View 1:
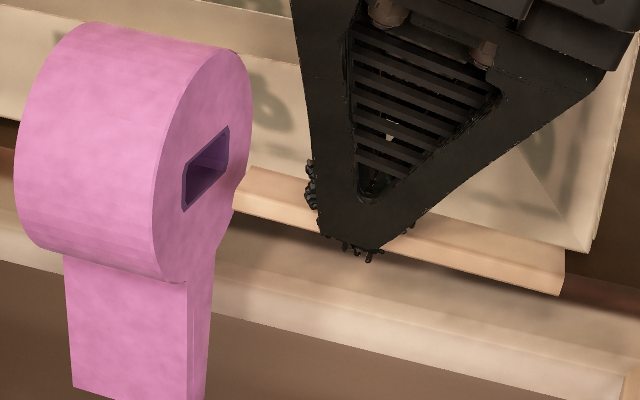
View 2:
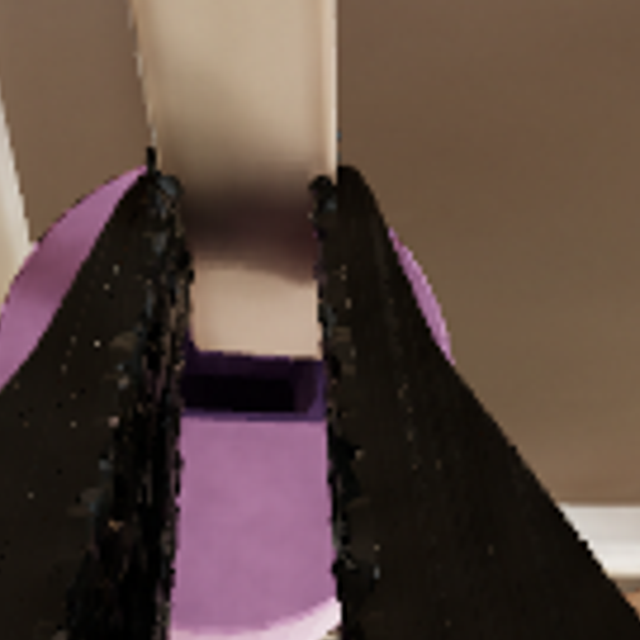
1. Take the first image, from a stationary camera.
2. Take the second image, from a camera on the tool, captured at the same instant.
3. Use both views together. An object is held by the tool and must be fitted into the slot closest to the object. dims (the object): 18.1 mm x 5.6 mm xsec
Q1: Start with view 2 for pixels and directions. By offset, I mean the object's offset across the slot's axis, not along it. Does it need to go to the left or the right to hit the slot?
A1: left
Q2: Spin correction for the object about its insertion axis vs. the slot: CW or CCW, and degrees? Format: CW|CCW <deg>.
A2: CCW 4.9
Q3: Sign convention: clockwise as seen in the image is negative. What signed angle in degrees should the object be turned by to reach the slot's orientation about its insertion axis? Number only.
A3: 4.9
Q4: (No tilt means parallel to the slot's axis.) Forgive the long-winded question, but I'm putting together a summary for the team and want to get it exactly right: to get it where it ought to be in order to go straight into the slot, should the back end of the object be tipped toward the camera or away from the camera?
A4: Toward
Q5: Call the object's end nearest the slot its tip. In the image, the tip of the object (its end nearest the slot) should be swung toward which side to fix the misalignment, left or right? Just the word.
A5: left
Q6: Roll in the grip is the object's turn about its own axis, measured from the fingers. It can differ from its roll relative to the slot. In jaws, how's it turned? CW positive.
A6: +5.6°
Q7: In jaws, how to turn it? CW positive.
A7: -5.6°
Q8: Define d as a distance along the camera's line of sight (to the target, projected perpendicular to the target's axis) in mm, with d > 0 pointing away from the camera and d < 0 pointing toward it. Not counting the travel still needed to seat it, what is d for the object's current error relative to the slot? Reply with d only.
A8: 1.5
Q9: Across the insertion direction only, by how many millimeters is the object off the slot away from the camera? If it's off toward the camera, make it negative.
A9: +1.5 mm
